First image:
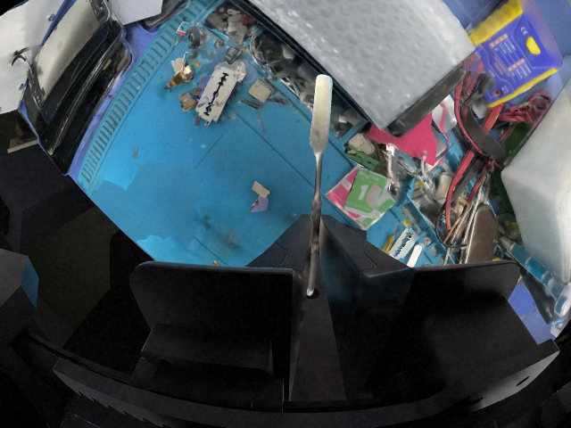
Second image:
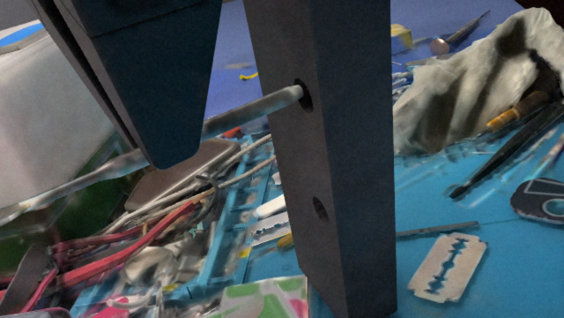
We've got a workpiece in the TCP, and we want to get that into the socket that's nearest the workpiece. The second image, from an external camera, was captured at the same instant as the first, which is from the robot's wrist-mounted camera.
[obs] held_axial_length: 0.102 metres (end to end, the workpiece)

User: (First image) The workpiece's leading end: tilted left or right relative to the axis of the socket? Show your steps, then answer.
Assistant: Leading end at (309, 293)
50 mm back along its center line: (316, 205)
If it were straight, that would be at (340, 205)
The difference has a component of 21.6 px left
At about 2.38 px/mm, that's 21.6 / 2.38 = 9.1 mm
Its back end leans asin(9.1 / 50) = 10° that way, so its leading end points right
=> Right
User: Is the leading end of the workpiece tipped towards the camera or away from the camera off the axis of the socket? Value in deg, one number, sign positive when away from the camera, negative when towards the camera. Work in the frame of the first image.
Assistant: 6
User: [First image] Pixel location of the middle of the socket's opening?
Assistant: (310, 292)
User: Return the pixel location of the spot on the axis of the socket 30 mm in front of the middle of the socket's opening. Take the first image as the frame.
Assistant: (327, 244)
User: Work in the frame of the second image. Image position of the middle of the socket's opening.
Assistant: (303, 96)
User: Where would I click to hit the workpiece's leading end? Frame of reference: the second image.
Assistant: (299, 90)
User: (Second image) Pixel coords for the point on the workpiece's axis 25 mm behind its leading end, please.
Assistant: (221, 126)
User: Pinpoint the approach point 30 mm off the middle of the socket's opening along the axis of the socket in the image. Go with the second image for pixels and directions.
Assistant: (202, 139)
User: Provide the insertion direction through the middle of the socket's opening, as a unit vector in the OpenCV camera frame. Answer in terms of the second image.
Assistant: [0.87, -0.40, 0.27]
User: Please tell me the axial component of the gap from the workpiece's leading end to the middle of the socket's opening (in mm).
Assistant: 1.0 mm
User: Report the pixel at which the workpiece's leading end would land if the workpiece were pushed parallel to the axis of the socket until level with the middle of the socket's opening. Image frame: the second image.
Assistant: (302, 89)
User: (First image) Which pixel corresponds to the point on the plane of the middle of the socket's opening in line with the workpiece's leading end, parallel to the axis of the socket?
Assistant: (308, 294)
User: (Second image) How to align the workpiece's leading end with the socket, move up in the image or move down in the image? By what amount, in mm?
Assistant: Down, 1.7 mm
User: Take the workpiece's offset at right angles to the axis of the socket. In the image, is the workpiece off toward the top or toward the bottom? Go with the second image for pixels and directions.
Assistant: Top
